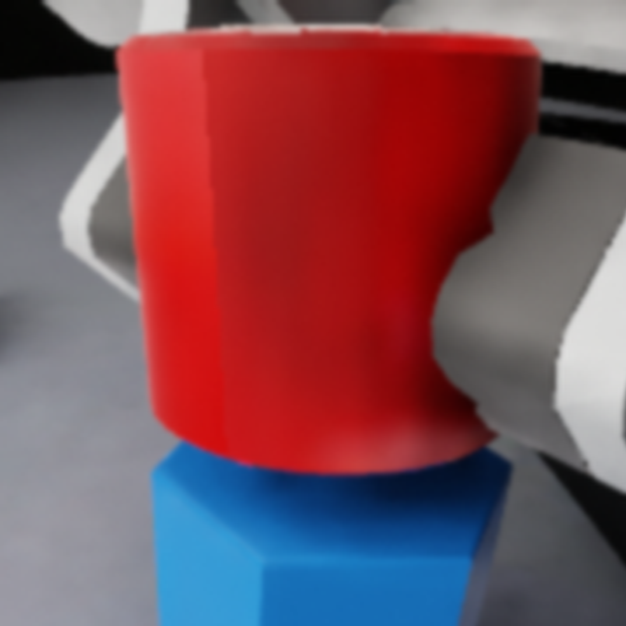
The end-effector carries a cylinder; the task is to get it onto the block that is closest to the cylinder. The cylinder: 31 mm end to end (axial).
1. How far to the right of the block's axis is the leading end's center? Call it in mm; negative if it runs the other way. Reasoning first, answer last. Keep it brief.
Leading end at (332, 395), block at (338, 460)
Gap along the axis ≈ 6.1 mm
Pushed straight on, it lands at (327, 455)
Its miss has a component of 11.2 px to the left
Scale that way ≈ 11.3 px/mm
Offset = 11.2 / 11.3 = 1.0 mm
Answer: -1.0

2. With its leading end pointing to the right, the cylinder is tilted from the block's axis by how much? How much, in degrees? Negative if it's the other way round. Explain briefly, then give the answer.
Leading end at (332, 395)
30 mm back along its center line: (328, 38)
If it were straight, that would be at (351, 40)
The difference has a component of 22.9 px to the left
At about 13.87 px/mm, that's 22.9 / 13.87 = 1.7 mm
Its top leans asin(1.7 / 30) = 3° that way, so its leading end points to the right
Answer: 3

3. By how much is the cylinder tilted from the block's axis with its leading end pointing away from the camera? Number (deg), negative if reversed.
-3

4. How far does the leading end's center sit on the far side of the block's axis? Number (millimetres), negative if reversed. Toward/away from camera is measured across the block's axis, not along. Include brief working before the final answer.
Leading end at (332, 395), block at (338, 460)
Gap along the axis ≈ 6.1 mm
Pushed straight on, it lands at (327, 455)
Its miss has a component of 3.2 px further from the camera
Scale that way ≈ 5.77 px/mm
Offset = 3.2 / 5.77 = 0.6 mm
Answer: 0.6
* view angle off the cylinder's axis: 66 degrees
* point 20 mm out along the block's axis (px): (354, 244)
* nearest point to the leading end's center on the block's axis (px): (343, 399)
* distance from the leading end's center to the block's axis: 1.1 mm
